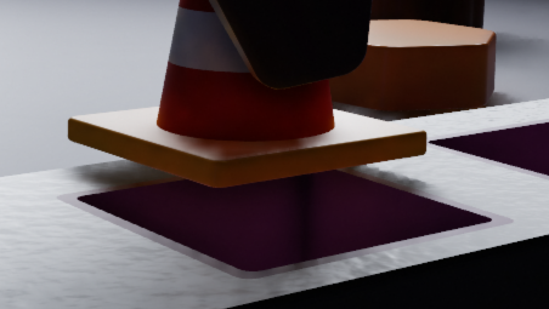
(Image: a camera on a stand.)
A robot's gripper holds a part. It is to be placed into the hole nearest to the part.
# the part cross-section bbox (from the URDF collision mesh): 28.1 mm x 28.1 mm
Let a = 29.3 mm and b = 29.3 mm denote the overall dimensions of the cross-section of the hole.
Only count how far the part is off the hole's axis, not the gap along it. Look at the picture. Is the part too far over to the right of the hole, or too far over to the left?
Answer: left
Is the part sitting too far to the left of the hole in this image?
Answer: Yes
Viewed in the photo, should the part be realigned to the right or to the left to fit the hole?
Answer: Right
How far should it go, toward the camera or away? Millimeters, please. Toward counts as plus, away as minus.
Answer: +15.9 mm
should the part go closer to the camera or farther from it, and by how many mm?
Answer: closer to the camera, 15.9 mm
